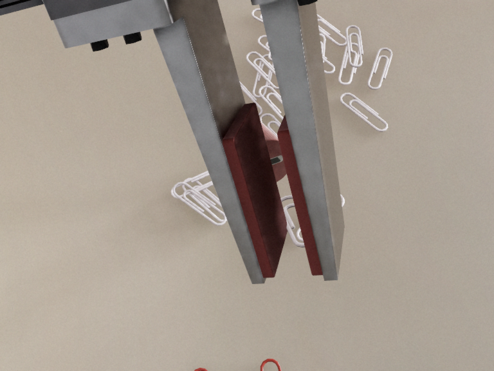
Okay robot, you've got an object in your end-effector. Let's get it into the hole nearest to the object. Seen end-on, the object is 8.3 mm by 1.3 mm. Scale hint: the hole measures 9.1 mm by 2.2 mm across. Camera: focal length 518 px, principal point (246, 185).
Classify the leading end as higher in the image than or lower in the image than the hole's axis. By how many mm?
lower, 3.2 mm
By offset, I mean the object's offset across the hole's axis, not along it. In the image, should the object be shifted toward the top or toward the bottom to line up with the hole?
Toward the top
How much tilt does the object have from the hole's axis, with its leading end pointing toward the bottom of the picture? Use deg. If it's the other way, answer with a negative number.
-1
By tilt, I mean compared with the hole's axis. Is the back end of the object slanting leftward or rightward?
It slants leftward.
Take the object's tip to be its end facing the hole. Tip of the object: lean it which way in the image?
Left
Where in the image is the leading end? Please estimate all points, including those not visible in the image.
(285, 196)
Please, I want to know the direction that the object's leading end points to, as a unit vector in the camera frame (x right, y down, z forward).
[-0.16, -0.43, 0.89]
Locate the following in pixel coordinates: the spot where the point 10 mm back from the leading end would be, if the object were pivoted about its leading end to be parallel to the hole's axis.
(296, 210)
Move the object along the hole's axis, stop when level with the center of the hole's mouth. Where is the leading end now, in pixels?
(263, 171)
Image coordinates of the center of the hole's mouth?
(269, 162)
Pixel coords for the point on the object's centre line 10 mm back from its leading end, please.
(292, 211)
